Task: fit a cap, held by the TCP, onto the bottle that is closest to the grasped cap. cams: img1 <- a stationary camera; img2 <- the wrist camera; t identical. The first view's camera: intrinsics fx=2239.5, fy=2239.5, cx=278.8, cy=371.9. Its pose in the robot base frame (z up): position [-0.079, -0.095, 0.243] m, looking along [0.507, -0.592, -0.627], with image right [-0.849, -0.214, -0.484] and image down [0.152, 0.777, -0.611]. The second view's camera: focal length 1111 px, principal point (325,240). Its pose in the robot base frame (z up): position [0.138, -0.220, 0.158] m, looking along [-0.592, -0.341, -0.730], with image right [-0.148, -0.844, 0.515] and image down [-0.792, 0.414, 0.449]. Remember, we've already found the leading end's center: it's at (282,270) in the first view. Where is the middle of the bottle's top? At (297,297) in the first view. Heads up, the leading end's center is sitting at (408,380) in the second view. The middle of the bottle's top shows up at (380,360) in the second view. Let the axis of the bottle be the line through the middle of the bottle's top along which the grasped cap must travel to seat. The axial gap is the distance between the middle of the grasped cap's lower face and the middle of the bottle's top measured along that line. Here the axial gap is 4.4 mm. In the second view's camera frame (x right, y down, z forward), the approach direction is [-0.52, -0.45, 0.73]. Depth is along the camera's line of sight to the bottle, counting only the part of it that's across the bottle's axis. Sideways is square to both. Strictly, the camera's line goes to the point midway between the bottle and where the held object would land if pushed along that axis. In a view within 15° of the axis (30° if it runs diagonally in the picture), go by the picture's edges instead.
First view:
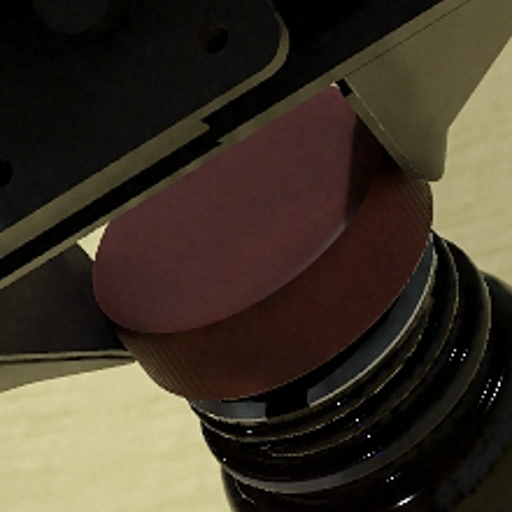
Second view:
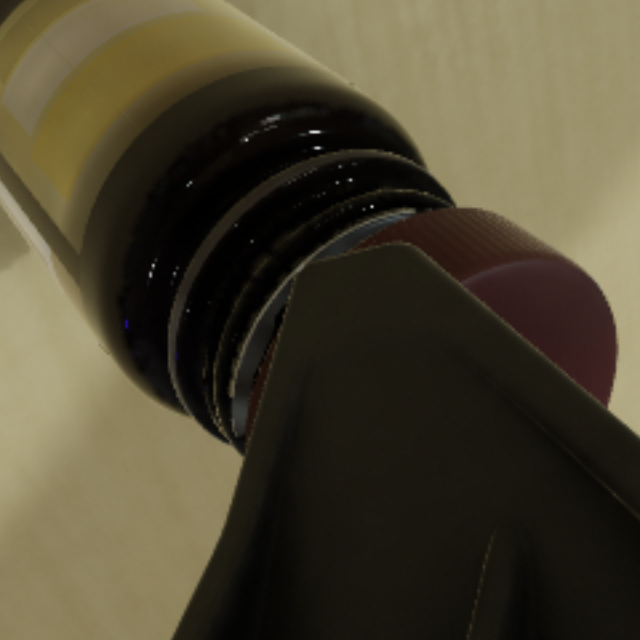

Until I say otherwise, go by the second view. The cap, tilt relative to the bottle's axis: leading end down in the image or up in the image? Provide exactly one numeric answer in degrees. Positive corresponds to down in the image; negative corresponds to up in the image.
3
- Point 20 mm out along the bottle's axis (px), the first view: (213,187)
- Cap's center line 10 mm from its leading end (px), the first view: (239,212)
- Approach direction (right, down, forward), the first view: [0.48, 0.61, 0.63]
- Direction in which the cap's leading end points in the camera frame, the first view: [0.50, 0.64, 0.59]
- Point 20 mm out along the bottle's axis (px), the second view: (494,469)
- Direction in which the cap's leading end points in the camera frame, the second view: [-0.55, -0.41, 0.73]
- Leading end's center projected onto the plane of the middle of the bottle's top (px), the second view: (385,359)
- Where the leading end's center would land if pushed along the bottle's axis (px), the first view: (300,293)
